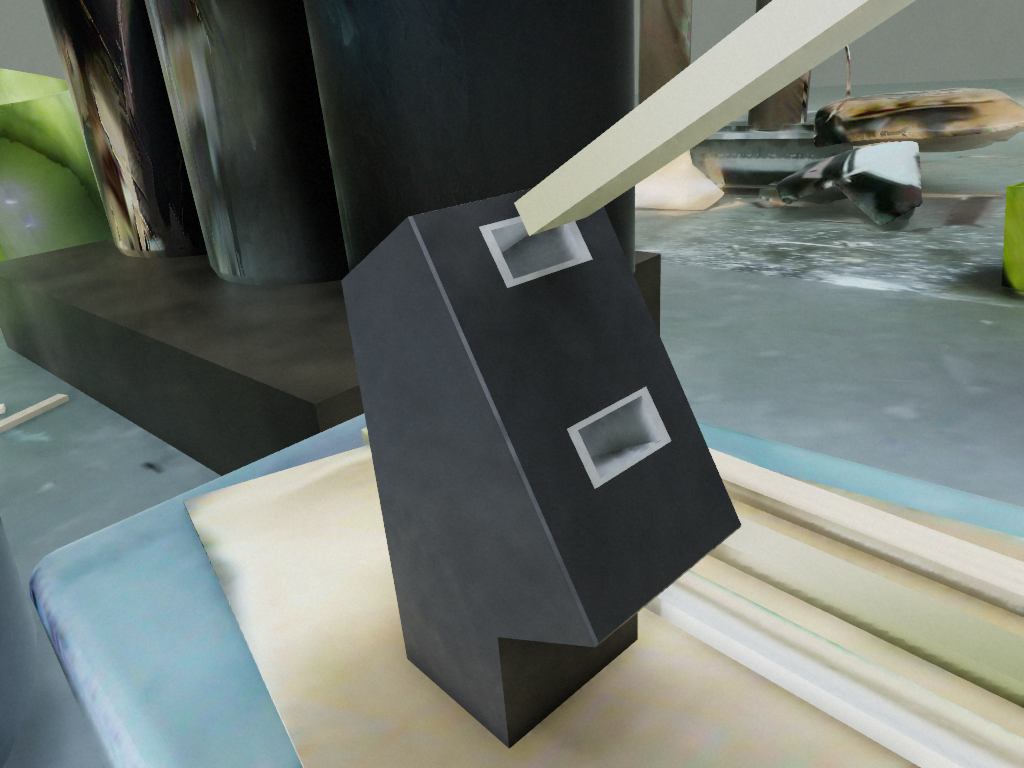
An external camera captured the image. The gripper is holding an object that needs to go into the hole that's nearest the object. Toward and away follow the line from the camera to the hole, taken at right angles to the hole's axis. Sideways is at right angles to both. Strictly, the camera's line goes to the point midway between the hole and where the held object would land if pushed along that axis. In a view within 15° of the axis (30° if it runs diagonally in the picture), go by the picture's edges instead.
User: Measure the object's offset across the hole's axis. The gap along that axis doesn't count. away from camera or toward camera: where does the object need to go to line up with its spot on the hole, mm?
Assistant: toward camera, 3.0 mm

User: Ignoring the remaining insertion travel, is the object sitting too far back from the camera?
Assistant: Yes.

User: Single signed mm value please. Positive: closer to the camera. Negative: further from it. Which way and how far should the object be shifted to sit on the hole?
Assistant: 3.0

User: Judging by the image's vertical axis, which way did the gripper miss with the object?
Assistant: Up

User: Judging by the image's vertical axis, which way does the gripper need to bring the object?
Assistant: Down

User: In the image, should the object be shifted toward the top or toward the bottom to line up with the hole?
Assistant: Toward the bottom
